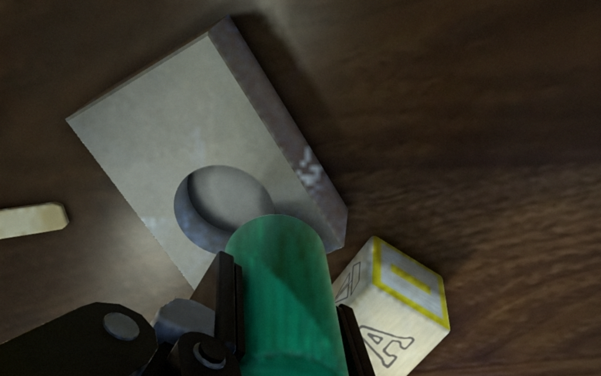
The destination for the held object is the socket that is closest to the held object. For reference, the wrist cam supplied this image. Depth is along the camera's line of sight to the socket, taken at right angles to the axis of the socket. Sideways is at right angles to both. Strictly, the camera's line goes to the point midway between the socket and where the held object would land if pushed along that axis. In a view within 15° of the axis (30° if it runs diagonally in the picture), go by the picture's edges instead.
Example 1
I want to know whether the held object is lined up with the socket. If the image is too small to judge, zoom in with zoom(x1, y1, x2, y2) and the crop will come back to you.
zoom(90, 40, 410, 360)
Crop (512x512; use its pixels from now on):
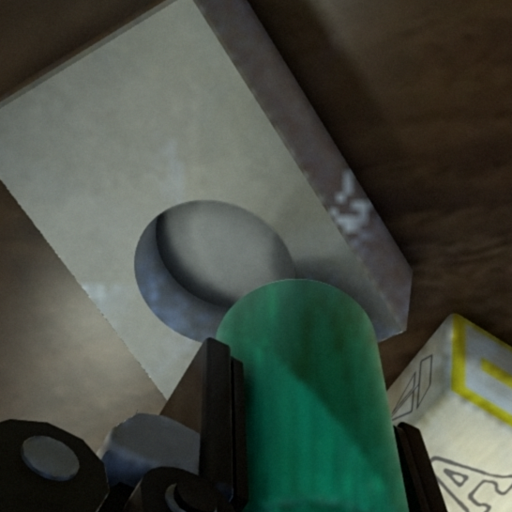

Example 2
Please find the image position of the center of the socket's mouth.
[214, 275]

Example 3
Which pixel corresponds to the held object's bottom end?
[295, 348]

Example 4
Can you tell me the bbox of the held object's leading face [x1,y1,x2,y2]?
[214, 276, 376, 415]

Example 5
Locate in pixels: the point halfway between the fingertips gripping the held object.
[292, 446]

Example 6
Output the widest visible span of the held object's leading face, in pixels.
162 px

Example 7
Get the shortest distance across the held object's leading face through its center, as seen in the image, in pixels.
139 px

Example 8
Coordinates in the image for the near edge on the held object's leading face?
[322, 279]

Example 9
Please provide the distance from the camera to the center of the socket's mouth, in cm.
18.4 cm

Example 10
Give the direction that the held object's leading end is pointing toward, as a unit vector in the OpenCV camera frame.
[-0.06, -0.42, 0.91]

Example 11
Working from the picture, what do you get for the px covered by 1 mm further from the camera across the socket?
4.6

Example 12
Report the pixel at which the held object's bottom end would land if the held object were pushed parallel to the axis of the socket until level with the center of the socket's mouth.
[302, 326]

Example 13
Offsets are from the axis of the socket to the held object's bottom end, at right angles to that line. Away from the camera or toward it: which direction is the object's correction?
Toward the camera.

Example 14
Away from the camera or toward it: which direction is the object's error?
Away from the camera.

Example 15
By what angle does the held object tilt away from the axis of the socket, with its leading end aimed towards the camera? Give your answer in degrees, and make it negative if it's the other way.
-5

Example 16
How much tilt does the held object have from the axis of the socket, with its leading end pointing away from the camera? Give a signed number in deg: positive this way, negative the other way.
5

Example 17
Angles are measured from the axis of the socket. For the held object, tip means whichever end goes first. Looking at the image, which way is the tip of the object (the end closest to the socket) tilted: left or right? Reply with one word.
left
